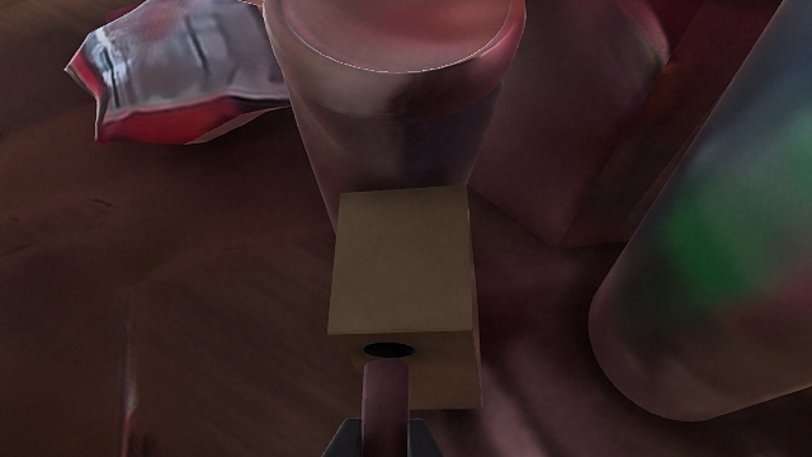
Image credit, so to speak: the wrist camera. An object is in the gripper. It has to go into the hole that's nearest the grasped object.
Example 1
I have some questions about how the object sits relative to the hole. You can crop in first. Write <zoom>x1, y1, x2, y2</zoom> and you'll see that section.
<zoom>310, 267, 500, 457</zoom>
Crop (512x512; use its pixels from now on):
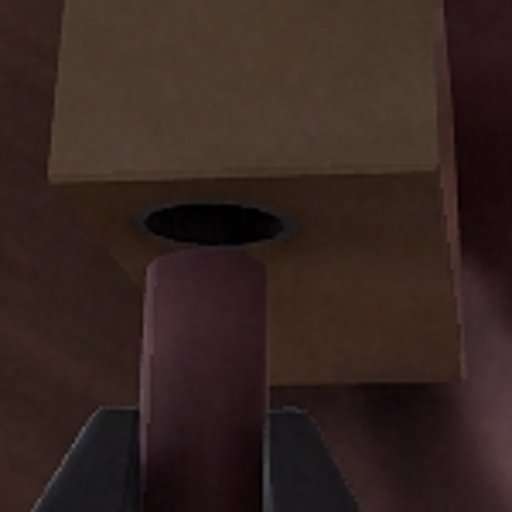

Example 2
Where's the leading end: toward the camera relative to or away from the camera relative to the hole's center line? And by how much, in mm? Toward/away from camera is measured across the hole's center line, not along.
away, 1.6 mm

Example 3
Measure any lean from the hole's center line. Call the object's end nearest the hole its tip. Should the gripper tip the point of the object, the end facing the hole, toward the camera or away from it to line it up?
Toward the camera

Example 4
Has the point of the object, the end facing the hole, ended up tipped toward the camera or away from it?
Away from it
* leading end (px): (207, 271)
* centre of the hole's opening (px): (213, 225)
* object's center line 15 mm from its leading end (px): (202, 461)
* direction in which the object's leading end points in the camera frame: [0.01, -0.81, 0.58]
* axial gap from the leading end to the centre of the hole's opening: 3.3 mm
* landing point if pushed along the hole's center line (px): (209, 231)
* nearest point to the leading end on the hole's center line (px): (212, 266)
